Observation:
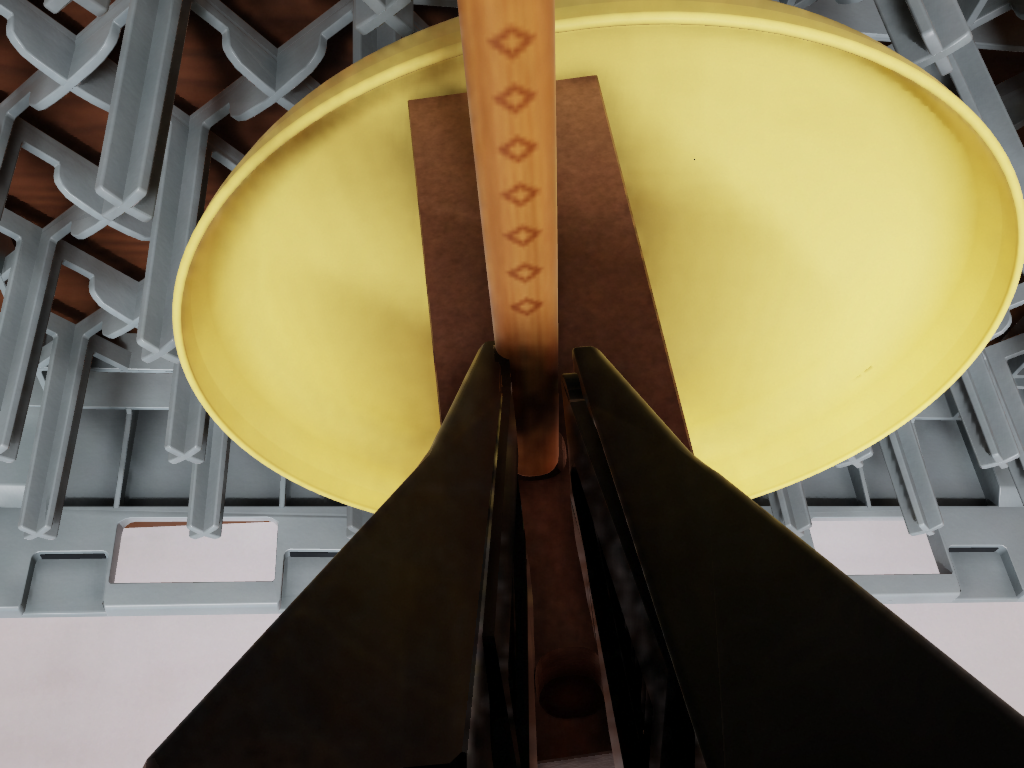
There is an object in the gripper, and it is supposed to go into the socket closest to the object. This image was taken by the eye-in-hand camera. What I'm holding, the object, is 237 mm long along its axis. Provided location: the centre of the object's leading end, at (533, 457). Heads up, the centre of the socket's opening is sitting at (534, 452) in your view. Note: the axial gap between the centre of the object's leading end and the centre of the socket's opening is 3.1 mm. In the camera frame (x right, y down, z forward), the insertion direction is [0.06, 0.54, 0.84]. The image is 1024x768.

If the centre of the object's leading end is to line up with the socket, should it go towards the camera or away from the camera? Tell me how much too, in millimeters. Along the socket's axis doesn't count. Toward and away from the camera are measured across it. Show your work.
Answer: Leading end at (533, 457), socket at (534, 452)
Gap along the axis ≈ 3.1 mm
Pushed straight in, it lands at (534, 467)
Its miss has a component of 15.1 px towards the camera
Scale that way ≈ 6.11 px/mm
Offset = 15.1 / 6.11 = 2.5 mm
So: 2.5 mm away
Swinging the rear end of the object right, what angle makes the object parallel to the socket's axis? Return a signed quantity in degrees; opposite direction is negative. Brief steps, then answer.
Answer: Leading end at (533, 457)
50 mm back along its center line: (519, 216)
If it were straight, that would be at (511, 217)
The difference has a component of 8.0 px right
At about 10.02 px/mm, that's 8.0 / 10.02 = 0.8 mm
Its rear end leans asin(0.8 / 50) = 1° that way, so its leading end points left
So: -1
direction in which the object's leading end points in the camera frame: [0.05, 0.54, 0.84]
